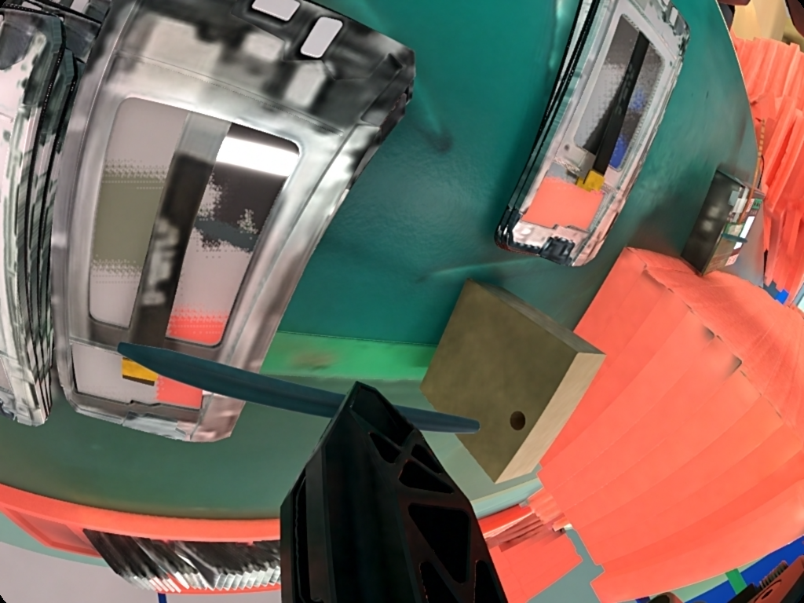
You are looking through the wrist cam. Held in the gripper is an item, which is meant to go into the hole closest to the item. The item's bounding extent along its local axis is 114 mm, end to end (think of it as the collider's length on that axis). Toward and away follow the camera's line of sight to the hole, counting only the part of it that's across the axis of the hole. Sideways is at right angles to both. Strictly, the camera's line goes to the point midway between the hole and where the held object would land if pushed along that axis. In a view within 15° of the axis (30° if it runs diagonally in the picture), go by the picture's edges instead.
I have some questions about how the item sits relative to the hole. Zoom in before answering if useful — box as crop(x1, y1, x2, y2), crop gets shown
crop(370, 340, 530, 500)
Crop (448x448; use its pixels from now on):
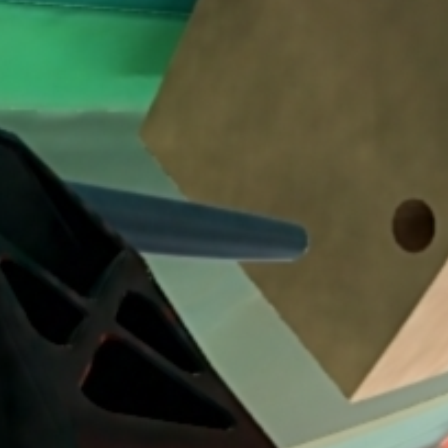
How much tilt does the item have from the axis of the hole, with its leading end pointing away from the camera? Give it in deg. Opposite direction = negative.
10.1
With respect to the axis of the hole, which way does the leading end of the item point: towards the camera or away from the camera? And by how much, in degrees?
10.1 degrees away
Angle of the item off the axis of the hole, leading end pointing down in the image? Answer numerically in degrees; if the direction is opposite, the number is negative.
7.6
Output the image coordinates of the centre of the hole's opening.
(413, 225)
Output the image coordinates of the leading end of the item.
(296, 242)
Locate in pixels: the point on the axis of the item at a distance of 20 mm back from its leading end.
(198, 231)
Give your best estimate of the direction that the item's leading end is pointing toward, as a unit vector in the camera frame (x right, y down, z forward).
[0.73, 0.33, 0.60]
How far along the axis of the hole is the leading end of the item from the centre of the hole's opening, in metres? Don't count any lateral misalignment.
0.025 m
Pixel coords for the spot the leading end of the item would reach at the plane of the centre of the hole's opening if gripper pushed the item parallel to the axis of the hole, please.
(412, 225)
